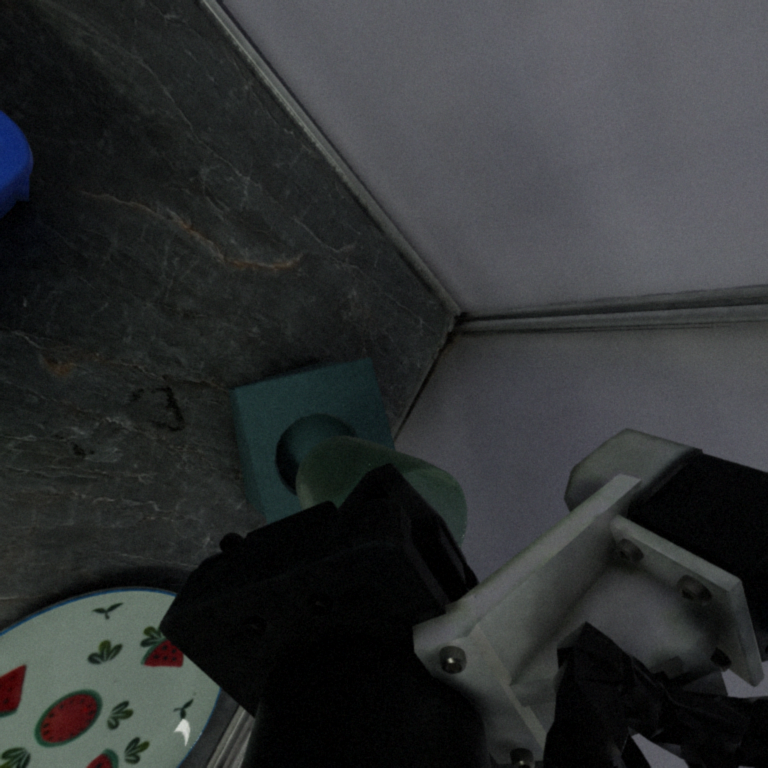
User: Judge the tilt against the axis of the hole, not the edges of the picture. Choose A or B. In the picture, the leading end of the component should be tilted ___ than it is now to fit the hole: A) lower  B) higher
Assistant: A

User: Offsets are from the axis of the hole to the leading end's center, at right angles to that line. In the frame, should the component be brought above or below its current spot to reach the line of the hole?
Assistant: Above

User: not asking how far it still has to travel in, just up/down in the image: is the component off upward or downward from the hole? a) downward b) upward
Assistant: a

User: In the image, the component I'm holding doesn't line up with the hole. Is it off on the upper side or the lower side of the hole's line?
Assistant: lower

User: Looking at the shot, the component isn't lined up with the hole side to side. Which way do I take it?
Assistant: Left

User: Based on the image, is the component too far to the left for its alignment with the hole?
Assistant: No

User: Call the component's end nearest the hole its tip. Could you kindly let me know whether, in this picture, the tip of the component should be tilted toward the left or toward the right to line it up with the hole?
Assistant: The tip should be tilted toward the right.
